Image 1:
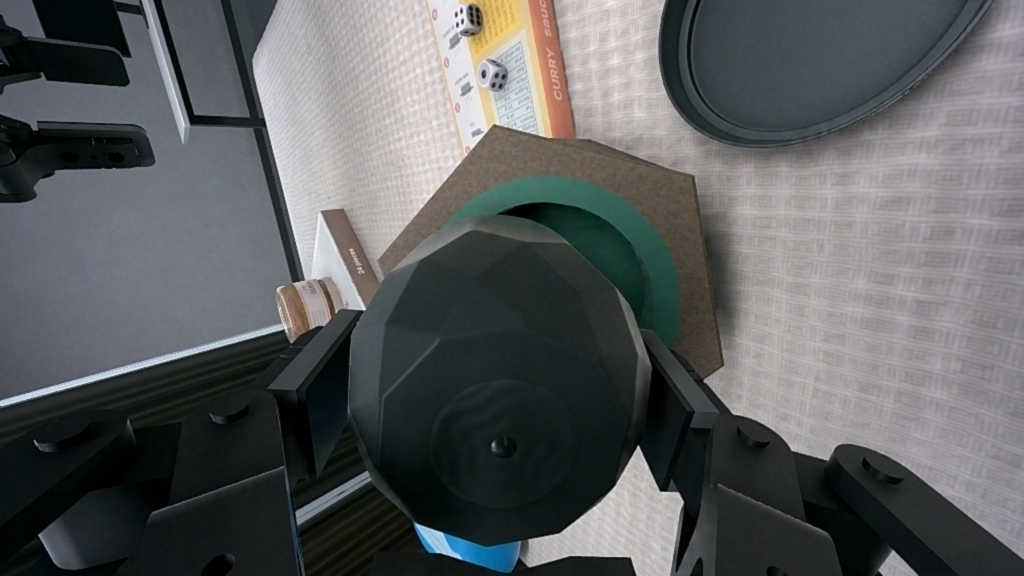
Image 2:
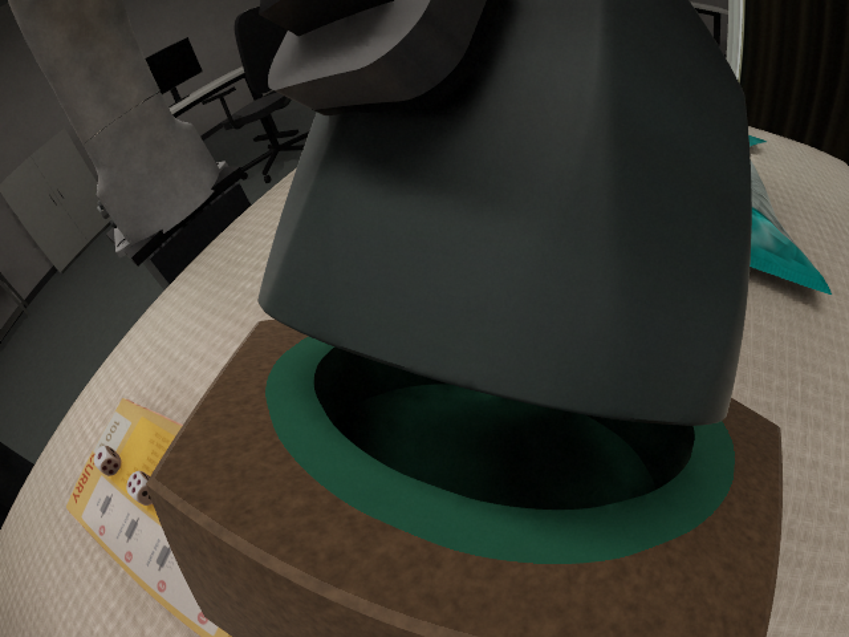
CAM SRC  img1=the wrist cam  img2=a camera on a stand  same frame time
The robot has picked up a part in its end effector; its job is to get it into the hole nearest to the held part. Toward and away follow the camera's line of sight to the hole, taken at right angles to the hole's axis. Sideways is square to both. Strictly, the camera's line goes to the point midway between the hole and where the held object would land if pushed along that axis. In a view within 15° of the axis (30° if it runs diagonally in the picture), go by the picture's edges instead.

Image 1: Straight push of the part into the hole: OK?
Not yet. Swing the part's rear end 12° left and 6° to the far side, pivoting on its leading end. Move the part 13.6 mm right and 7.1 mm to the near side. Then guide it straight in.
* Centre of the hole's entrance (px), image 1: (542, 310)
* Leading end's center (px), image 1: (496, 321)
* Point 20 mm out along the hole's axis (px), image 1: (536, 330)
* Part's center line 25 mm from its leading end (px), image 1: (498, 351)
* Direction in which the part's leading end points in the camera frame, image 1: [-0.06, -0.25, 0.97]
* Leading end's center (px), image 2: (494, 346)
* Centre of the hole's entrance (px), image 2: (510, 378)
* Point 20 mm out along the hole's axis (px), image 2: (527, 283)
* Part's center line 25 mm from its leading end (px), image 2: (526, 199)
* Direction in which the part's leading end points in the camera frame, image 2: [-0.22, 0.97, 0.06]
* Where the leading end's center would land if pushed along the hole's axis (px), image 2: (484, 406)
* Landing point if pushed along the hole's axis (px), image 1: (502, 312)
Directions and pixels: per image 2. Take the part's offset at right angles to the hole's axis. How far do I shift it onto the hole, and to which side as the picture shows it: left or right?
4.0 mm to the right
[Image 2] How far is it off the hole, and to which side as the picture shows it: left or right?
4.0 mm to the left
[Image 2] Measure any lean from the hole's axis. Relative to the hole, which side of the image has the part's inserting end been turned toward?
Left
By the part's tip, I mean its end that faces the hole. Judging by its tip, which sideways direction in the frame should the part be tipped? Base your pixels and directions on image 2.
Right
